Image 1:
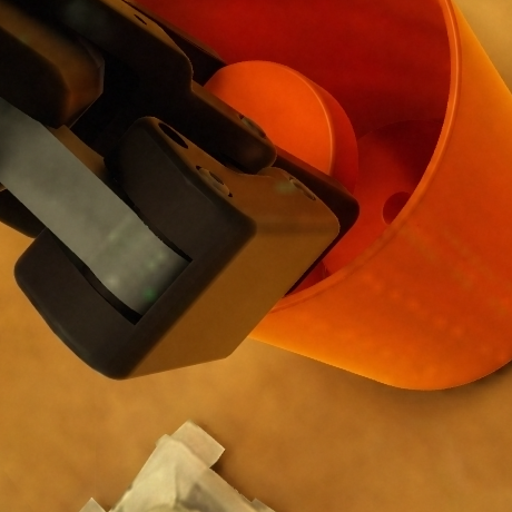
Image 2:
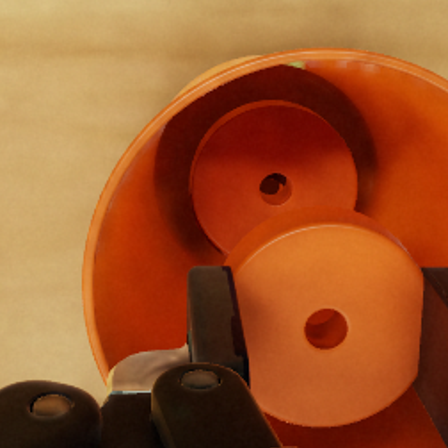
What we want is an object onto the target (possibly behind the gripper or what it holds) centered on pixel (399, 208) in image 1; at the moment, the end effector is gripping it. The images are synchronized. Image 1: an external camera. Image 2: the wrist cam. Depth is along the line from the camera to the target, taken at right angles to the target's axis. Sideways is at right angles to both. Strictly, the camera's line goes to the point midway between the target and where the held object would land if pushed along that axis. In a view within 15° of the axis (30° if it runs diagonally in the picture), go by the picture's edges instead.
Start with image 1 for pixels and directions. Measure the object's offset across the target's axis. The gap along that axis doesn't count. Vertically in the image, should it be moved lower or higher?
Higher

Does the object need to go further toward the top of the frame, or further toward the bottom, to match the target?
Further toward the top

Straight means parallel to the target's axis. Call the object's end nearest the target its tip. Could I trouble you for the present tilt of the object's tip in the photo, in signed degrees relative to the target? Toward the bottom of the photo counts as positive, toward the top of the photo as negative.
-3.6°

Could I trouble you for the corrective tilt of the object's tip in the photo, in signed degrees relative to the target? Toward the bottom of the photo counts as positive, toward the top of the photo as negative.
+3.6°

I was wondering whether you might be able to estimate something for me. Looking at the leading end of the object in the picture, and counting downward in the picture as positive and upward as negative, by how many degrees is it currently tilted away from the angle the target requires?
-3.6°
